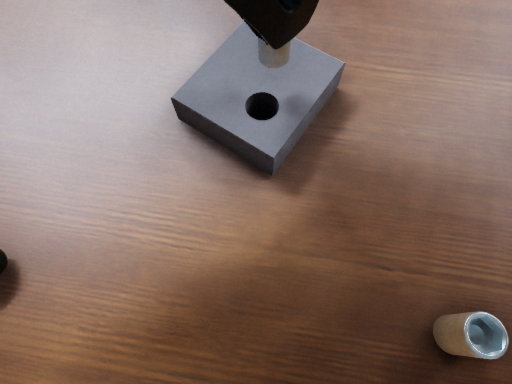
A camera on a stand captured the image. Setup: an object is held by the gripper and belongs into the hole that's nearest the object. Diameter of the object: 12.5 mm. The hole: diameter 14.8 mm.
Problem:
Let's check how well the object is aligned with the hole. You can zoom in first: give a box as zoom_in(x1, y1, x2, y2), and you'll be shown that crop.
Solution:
zoom_in(220, 30, 340, 150)
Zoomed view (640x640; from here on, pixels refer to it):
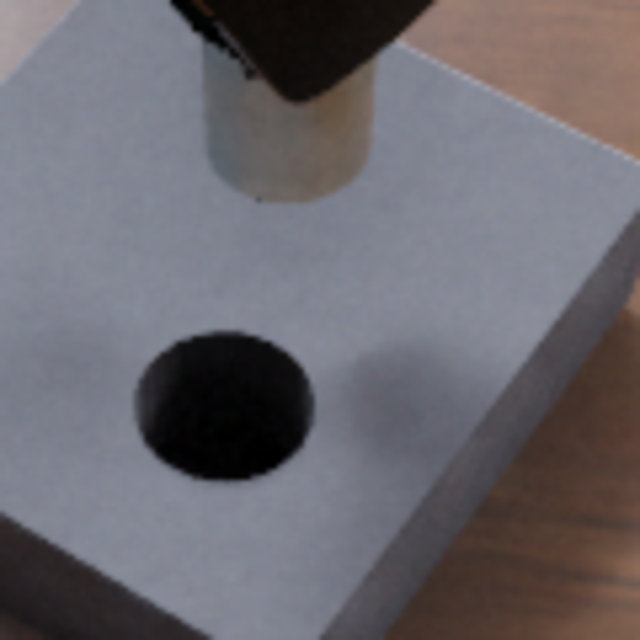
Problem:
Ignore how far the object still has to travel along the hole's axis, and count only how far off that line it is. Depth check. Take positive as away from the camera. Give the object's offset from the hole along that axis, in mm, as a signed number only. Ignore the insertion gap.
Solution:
+11.3
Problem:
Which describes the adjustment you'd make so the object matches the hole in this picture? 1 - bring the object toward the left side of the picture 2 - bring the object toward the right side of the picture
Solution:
1
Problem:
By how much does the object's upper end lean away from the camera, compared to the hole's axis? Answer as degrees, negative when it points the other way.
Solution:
4
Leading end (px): (287, 148)
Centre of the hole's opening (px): (224, 405)
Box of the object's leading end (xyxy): [205, 90, 370, 209]
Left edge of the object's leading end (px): (205, 147)
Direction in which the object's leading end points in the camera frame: [0.03, 0.44, 0.90]
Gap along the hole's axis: 16.4 mm
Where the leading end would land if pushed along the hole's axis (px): (279, 295)
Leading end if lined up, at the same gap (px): (226, 266)
